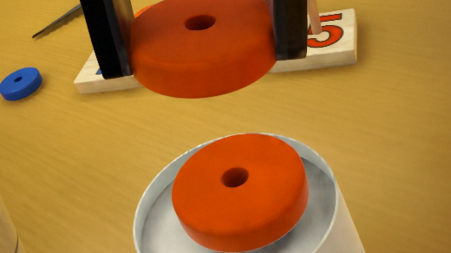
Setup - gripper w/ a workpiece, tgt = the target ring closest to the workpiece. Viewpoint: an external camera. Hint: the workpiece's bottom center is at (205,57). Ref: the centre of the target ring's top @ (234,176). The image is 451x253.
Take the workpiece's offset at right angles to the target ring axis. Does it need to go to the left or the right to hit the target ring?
left
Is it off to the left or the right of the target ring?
right
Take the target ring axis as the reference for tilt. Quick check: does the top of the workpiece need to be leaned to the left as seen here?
Yes.
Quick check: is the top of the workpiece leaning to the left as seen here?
No.
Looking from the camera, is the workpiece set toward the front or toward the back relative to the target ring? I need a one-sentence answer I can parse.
It is set toward the back.
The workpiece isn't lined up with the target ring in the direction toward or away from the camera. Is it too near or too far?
Too far
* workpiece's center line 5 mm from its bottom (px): (202,39)
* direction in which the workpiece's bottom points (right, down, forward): [0.15, 0.80, 0.59]
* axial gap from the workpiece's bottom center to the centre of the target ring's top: 3.44 cm
